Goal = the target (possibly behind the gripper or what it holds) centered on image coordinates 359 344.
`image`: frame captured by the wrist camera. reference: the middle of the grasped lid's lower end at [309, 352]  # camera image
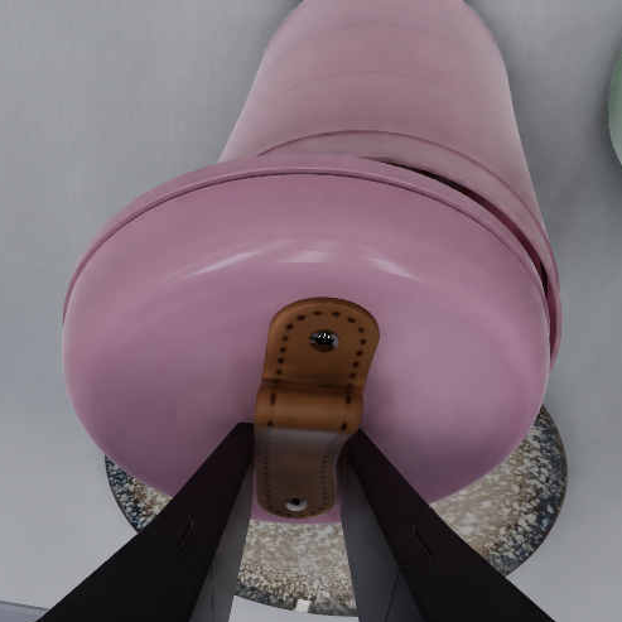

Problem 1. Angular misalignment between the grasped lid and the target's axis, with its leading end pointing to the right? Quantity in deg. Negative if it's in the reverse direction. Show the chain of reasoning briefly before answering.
Leading end at [309, 352]
30 mm back along its center line: [307, 458]
If it were straight, that would be at [294, 441]
The difference has a component of 15.0 px to the right
At about 4.65 px/mm, that's 15.0 / 4.65 = 3.2 mm
Its back end leans asin(3.2 / 30) = 6° that way, so its leading end points to the left
Answer: -6
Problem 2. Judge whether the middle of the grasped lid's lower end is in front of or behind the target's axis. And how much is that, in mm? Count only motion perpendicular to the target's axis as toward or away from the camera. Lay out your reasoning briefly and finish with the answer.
Leading end at [309, 352], target at [359, 344]
Gap along the axis ≈ 14.7 mm
Pushed straight on, it lands at [315, 316]
Its miss has a component of 21.4 px toward the viewer
Scale that way ≈ 3.06 px/mm
Offset = 21.4 / 3.06 = 7.0 mm
Answer: 7.0 mm in front
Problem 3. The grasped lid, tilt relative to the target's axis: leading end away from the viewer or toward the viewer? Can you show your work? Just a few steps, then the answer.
If it were straight, the grasped lid would be seen about 39° from end-on
It's seen about 50° from end-on
Its back end leans 50 - 39 = 11° away from the viewer, so its leading end points toward the viewer
Answer: Toward
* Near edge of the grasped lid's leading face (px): [332, 152]
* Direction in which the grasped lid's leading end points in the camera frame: [-0.01, -0.81, 0.58]
